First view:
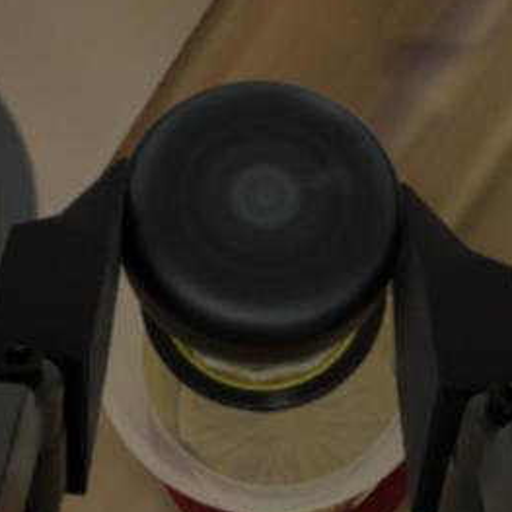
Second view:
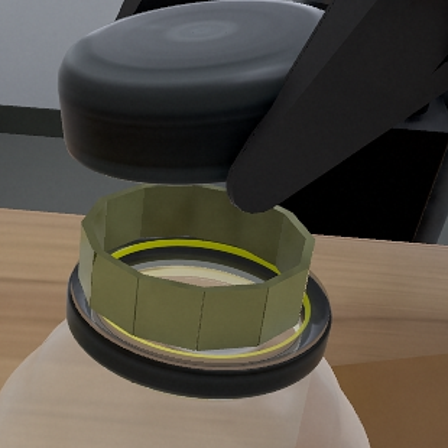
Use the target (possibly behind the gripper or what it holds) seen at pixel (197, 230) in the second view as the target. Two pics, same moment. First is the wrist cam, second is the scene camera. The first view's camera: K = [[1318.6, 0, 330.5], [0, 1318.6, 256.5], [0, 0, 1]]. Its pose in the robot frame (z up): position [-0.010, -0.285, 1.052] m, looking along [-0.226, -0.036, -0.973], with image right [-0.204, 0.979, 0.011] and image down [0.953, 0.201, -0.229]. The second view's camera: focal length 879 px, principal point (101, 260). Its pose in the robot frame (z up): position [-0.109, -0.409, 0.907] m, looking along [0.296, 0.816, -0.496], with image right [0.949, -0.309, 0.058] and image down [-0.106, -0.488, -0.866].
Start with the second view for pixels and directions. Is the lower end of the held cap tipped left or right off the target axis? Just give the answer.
Right
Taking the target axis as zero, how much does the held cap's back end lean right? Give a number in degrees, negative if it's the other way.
-11
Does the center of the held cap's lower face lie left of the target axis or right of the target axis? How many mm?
0 mm
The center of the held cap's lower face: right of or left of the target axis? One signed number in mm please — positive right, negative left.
0
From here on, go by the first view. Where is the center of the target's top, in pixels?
(262, 262)
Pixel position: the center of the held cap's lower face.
(258, 234)
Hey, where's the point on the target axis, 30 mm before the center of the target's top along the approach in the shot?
(253, 213)
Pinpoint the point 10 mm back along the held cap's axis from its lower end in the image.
(263, 206)
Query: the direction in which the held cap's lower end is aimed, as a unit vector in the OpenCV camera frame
[-0.11, 0.38, 0.92]
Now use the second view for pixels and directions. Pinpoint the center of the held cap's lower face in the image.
(208, 124)
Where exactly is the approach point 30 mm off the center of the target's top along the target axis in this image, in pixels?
(222, 33)
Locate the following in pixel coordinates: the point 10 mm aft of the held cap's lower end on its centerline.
(203, 55)
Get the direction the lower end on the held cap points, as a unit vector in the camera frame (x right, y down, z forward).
[0.13, 0.86, 0.48]
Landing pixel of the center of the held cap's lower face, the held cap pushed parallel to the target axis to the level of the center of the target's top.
(195, 230)
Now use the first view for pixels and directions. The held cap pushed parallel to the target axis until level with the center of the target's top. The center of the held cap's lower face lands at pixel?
(263, 260)
